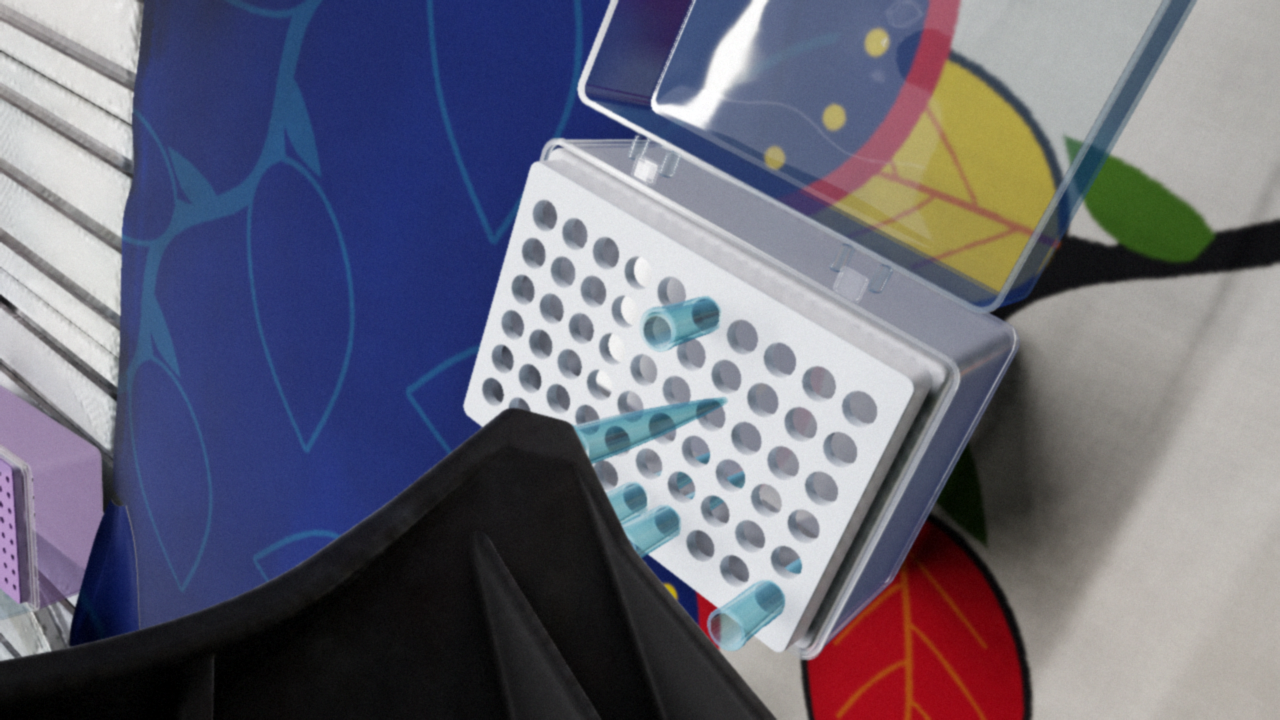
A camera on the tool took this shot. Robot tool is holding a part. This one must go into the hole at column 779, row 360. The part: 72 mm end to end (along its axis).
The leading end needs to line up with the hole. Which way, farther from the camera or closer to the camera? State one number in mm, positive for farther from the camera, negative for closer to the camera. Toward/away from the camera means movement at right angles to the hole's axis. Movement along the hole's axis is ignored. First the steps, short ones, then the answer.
Leading end at [724, 400], hole at [779, 360]
Gap along the axis ≈ 23.6 mm
Pushed straight in, it lands at [781, 377]
Its miss has a component of 4.9 px farther from the camera
Scale that way ≈ 3.9 px/mm
Offset = 4.9 / 3.9 = 1.3 mm
=> -1.3

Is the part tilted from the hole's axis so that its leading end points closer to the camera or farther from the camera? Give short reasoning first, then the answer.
Leading end at [724, 400]
30 mm back along its center line: [643, 426]
If it were straight, that would be at [637, 436]
The difference has a component of 8.8 px closer to the camera
At about 4.27 px/mm, that's 8.8 / 4.27 = 2.1 mm
Its back end leans asin(2.1 / 30) = 4° that way, so its leading end points farther from the camera
=> Farther

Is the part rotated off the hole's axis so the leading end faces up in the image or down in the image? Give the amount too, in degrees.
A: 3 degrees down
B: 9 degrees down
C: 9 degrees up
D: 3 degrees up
A
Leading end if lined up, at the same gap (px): [723, 382]
